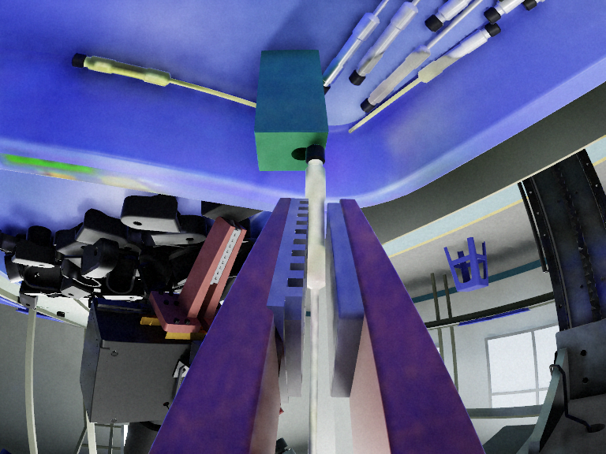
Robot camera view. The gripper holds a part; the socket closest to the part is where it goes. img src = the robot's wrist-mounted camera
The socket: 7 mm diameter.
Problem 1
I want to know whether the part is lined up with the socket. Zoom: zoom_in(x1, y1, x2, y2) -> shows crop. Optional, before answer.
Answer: zoom_in(240, 120, 380, 260)
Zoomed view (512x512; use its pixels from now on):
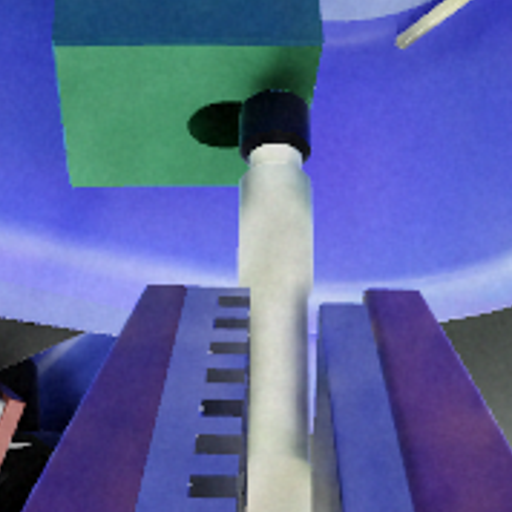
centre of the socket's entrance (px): (227, 125)
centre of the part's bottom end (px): (275, 105)
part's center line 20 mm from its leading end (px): (275, 314)
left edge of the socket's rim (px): (187, 127)
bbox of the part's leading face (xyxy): [240, 83, 309, 126]
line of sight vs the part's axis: 51°
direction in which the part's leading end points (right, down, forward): [0.02, -0.91, 0.40]
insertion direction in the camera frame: [-0.04, -0.92, 0.39]
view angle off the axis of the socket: 53°
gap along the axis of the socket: 1 mm
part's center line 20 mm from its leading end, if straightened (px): (290, 316)
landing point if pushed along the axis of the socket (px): (274, 94)
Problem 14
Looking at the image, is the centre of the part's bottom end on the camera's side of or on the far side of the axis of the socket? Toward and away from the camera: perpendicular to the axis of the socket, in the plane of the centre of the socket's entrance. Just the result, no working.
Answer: camera's side
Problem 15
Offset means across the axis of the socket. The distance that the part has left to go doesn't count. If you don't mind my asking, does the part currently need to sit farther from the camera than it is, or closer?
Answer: farther
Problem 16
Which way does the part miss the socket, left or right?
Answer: right
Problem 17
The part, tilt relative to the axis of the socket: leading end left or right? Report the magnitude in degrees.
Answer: 3° right
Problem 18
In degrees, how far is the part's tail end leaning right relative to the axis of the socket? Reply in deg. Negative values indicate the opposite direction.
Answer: -3
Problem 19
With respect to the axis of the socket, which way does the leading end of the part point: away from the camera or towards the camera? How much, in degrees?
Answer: 1° away
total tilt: 3°
